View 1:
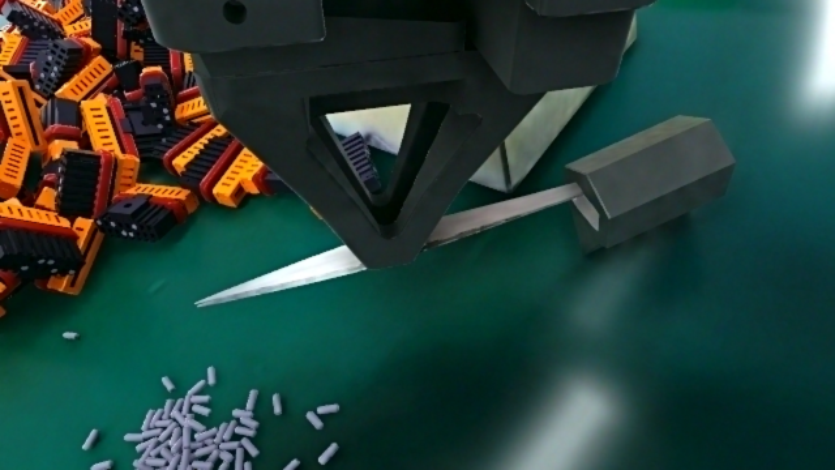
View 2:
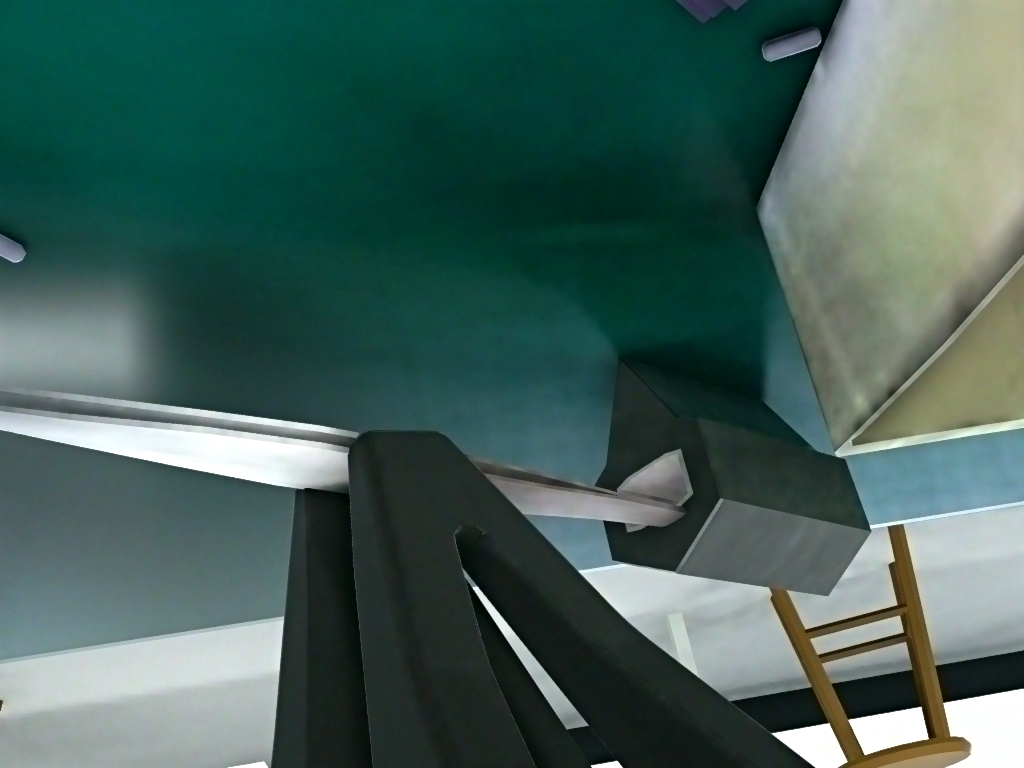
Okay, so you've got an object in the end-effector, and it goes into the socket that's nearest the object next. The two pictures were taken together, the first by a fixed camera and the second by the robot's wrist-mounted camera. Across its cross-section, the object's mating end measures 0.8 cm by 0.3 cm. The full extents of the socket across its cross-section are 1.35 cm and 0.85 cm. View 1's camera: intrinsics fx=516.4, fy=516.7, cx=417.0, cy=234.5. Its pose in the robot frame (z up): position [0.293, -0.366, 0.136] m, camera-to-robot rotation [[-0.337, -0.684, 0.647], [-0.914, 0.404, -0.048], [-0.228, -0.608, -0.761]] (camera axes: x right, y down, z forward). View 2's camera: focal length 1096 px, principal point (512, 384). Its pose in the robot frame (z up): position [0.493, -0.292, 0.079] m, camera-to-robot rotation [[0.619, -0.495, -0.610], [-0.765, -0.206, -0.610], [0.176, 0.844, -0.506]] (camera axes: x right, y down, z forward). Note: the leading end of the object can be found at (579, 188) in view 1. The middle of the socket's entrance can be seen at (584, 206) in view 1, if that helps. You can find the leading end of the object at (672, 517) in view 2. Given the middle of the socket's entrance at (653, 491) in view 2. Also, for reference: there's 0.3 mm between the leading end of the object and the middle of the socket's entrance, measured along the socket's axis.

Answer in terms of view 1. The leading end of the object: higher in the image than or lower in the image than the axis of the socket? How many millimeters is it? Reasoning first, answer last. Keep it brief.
Leading end at (579, 188), socket at (584, 206)
Gap along the axis ≈ 0.3 mm
Pushed straight in, it lands at (580, 188)
Its miss has a component of 18.5 px toward the top of the picture
Scale that way ≈ 3.19 px/mm
Offset = 18.5 / 3.19 = 5.8 mm
=> higher, 5.8 mm
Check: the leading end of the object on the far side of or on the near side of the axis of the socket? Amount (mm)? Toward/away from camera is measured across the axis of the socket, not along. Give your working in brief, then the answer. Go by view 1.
View 1: leading end at (579, 188), socket at (584, 206)
View 2: leading end at (672, 517), socket at (653, 491)
Let g be the gap along the axis, d the offset away from view 1's camera, and s the offset downward in view 1
s ≈ -5.8 mm
In view 1 it looks -0.9 mm out along the axis: 0.94 g + 0.35 d + 0.01 s = -0.9
In view 2 it looks 3.4 mm across the axis (down is positive): -1.0 d - 0.03 s = 3.4
Solving: g = 0.3 mm, d = -3.2 mm
=> near side, 3.2 mm
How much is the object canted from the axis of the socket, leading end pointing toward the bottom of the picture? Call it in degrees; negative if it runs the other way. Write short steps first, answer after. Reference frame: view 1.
Leading end at (579, 188)
50 mm back along its center line: (426, 235)
If it were straight, that would be at (432, 254)
The difference has a component of 19.8 px toward the top of the picture
At about 3.27 px/mm, that's 19.8 / 3.27 = 6.1 mm
Its tail end leans asin(6.1 / 50) = 7° that way, so its leading end points toward the bottom of the picture
=> 7
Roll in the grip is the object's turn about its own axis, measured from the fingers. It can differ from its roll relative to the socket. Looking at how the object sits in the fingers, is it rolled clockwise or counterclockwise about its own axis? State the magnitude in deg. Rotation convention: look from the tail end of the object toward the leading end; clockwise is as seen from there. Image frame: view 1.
clockwise, 3°
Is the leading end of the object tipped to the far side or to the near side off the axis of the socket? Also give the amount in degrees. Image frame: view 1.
far side, 1°
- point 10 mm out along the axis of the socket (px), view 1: (556, 219)
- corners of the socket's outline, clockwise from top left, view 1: (573, 184), (597, 212), (596, 229), (573, 201)
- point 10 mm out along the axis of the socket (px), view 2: (611, 482)
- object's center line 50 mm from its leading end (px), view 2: (448, 480)
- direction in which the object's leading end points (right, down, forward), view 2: [0.69, 0.18, 0.70]
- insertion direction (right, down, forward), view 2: [0.77, 0.21, 0.61]
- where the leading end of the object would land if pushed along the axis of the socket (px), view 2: (674, 517)
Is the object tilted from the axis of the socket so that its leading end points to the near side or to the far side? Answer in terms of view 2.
far side
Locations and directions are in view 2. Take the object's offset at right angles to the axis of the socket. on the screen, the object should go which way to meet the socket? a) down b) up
b
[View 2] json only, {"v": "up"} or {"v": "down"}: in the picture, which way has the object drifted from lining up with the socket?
{"v": "down"}
